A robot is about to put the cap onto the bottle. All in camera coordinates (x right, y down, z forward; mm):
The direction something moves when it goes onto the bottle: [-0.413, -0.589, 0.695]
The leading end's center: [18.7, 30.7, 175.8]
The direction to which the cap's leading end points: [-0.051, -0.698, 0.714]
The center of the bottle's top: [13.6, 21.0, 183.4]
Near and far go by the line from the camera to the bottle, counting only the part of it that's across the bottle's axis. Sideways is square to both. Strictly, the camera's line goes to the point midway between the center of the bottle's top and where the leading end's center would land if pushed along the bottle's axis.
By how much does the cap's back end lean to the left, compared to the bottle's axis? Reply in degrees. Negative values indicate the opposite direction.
21
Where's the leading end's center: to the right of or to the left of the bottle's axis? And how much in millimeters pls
left, 1 mm
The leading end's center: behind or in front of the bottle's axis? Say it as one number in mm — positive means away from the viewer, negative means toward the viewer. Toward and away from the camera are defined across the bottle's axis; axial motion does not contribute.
2
